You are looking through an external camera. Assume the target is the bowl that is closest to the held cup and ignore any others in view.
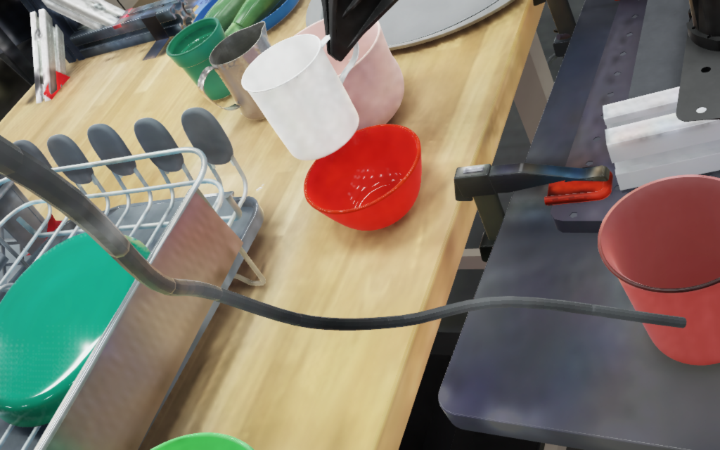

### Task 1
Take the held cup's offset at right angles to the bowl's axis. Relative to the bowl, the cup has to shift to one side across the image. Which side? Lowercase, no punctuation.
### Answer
right
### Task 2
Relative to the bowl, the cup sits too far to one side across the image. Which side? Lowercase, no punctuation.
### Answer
left
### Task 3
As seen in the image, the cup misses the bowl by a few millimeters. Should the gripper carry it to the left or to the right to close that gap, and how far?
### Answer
To the right, 13.0 mm
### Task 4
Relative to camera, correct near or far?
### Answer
Near
